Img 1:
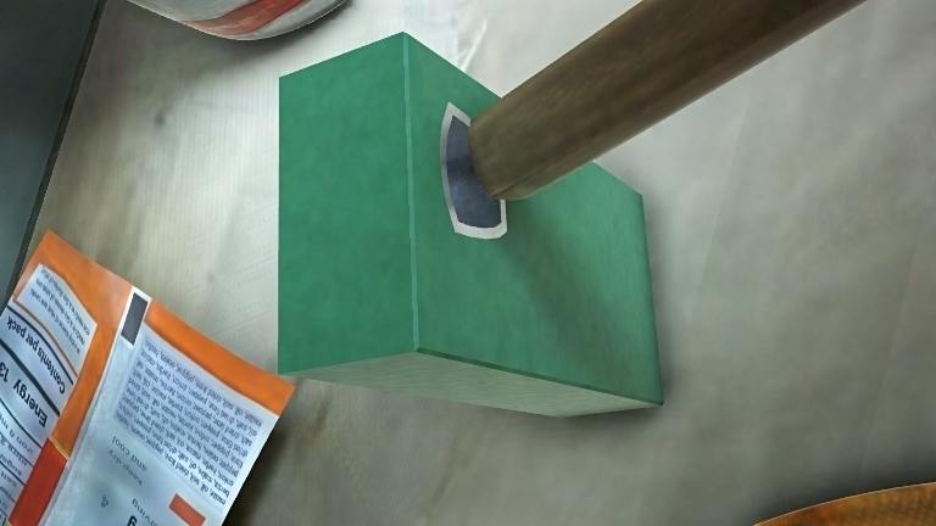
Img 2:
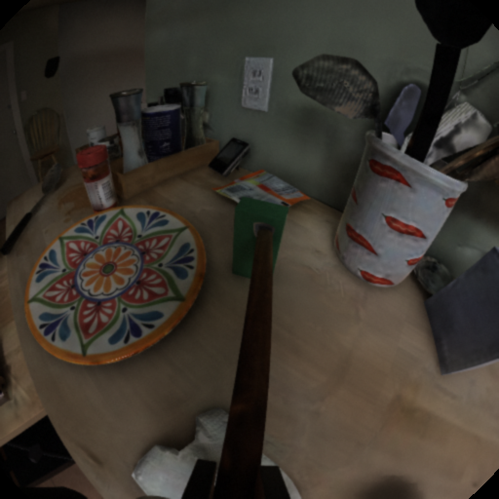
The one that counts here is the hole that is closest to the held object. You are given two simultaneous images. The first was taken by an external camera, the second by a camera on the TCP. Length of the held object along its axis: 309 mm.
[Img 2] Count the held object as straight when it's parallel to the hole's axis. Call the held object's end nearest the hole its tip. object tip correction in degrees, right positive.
8
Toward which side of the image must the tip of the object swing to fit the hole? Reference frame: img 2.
Right
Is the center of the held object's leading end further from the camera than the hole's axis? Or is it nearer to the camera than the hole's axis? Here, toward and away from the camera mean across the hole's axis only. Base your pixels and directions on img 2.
further
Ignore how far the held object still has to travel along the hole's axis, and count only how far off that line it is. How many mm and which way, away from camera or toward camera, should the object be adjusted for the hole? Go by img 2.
2 mm toward the camera.
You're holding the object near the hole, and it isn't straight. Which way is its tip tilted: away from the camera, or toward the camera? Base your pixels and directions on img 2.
away
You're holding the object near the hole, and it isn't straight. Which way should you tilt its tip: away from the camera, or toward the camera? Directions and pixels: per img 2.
toward
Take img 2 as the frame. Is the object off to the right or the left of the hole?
It's off to the right.
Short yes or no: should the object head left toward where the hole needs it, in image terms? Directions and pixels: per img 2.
Yes
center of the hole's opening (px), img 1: (474, 177)
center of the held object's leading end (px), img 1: (494, 165)
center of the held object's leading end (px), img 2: (264, 234)
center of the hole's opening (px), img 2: (263, 231)
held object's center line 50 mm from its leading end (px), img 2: (262, 265)
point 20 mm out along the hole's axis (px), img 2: (258, 243)
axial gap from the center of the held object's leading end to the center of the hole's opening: 3 mm
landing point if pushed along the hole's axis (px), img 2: (265, 233)
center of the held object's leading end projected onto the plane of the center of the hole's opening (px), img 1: (480, 169)
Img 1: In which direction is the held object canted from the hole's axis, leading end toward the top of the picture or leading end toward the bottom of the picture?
down
